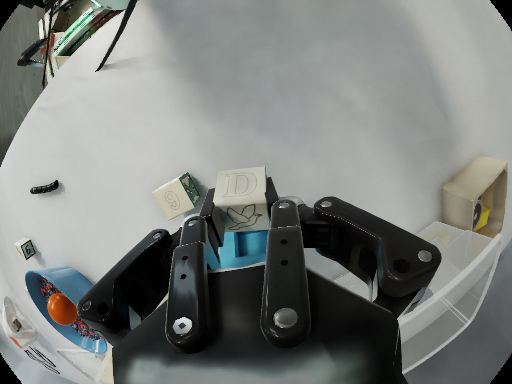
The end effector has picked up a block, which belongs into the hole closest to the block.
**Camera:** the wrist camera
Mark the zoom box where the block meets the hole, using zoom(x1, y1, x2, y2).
zoom(200, 150, 340, 290)
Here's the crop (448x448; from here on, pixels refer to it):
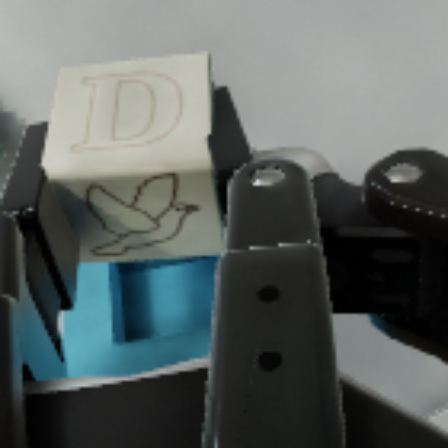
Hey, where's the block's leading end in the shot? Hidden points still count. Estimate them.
(155, 205)
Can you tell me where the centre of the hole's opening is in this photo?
(175, 278)
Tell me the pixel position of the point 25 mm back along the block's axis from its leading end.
(133, 126)
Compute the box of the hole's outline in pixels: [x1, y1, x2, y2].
[107, 218, 253, 345]
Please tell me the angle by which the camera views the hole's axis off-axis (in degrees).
38 degrees
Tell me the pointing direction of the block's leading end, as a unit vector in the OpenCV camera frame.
[0.14, 0.68, 0.72]
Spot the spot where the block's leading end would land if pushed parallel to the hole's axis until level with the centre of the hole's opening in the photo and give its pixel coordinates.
(173, 268)
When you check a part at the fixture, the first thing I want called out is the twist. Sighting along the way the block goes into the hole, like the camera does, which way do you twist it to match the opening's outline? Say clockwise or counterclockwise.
counterclockwise
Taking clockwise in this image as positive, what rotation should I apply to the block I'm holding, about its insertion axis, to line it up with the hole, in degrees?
-8°
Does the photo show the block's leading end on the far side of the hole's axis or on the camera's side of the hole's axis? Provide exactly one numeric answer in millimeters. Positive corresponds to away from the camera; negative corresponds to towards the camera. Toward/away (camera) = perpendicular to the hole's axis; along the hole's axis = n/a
3
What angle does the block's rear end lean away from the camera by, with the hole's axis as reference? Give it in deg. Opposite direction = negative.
-6
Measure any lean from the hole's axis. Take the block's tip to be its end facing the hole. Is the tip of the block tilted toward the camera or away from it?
away
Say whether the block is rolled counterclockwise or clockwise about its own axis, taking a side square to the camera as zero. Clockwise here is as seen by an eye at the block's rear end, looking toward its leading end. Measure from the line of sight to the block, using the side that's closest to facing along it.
Clockwise
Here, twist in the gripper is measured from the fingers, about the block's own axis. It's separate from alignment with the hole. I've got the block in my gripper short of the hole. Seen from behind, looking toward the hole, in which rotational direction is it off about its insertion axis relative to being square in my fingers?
Clockwise
